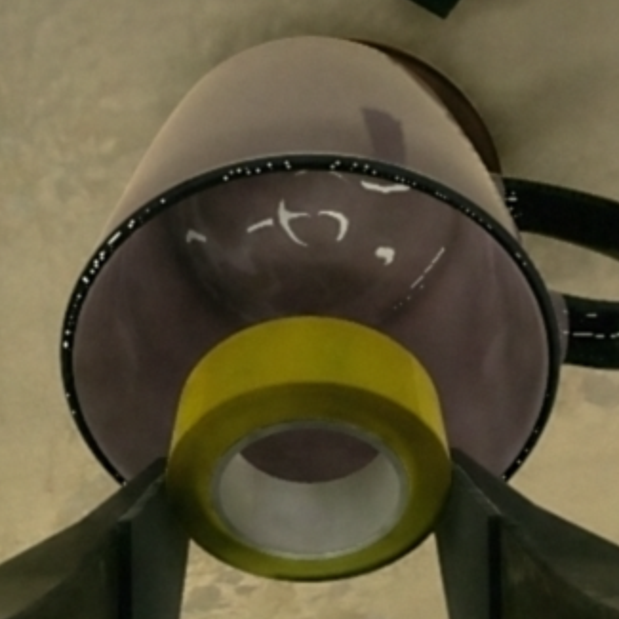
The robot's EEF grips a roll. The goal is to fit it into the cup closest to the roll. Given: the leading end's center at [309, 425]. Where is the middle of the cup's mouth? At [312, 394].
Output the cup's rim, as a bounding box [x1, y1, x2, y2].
[75, 171, 546, 548]
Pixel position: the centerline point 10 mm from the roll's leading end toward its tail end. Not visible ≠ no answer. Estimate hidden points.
[309, 463]
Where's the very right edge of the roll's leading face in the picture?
[438, 425]
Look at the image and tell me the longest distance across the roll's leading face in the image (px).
261
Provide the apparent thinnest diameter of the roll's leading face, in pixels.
197
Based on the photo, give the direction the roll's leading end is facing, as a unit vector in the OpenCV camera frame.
[-0.02, -0.66, 0.76]
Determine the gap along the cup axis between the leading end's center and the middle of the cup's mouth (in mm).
4.7
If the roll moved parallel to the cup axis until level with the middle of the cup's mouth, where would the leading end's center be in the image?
[309, 409]
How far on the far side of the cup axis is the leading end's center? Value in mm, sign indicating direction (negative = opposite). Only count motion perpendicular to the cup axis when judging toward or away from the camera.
3.5
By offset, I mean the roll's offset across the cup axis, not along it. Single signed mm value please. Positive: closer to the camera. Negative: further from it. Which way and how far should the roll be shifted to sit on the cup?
3.5
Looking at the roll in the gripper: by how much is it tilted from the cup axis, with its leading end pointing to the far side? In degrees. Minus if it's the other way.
-1
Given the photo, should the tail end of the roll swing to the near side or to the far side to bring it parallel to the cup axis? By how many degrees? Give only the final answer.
1 degree to the near side
